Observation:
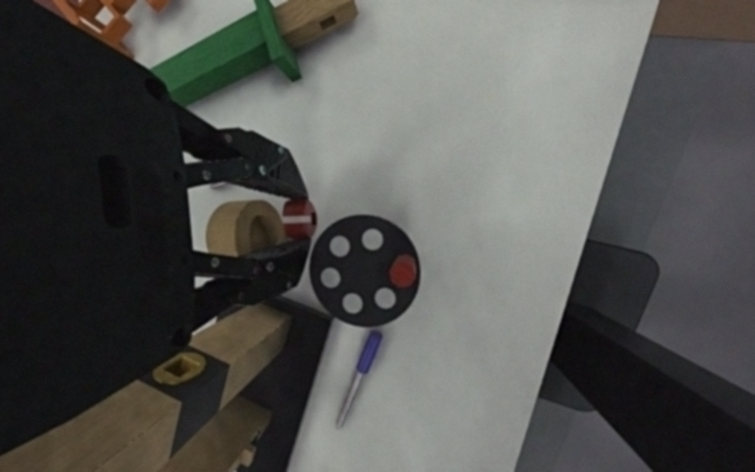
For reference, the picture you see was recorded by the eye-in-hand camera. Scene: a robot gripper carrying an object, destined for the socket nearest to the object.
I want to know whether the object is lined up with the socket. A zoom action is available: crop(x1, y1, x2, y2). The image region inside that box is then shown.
crop(190, 150, 340, 300)
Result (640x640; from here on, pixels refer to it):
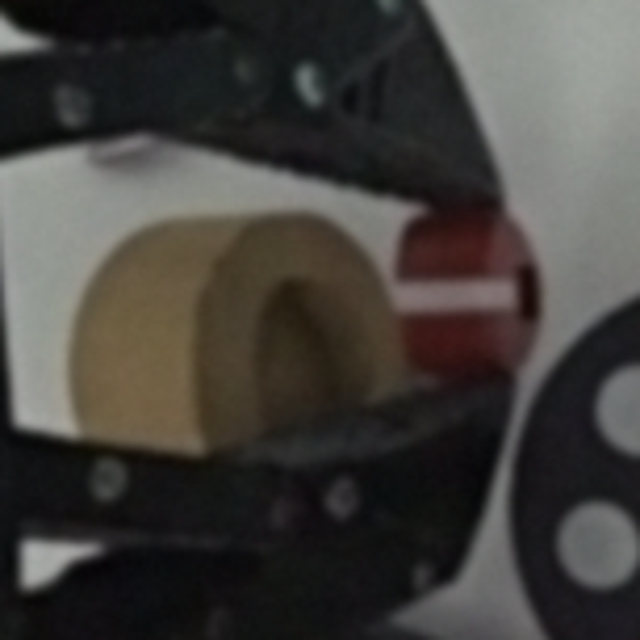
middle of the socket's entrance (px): (316, 369)
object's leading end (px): (428, 296)
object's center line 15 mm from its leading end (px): (501, 294)
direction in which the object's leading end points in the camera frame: [-1.00, 0.03, 0.06]
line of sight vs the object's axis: 66°
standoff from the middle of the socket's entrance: 2.71 cm
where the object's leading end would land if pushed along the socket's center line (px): (307, 301)
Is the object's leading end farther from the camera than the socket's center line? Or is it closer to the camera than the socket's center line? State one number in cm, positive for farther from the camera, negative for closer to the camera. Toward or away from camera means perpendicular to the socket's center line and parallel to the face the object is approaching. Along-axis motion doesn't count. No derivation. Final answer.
-0.17
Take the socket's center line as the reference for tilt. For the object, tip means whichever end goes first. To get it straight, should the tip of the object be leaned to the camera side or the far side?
Lean it 7° to the far side.
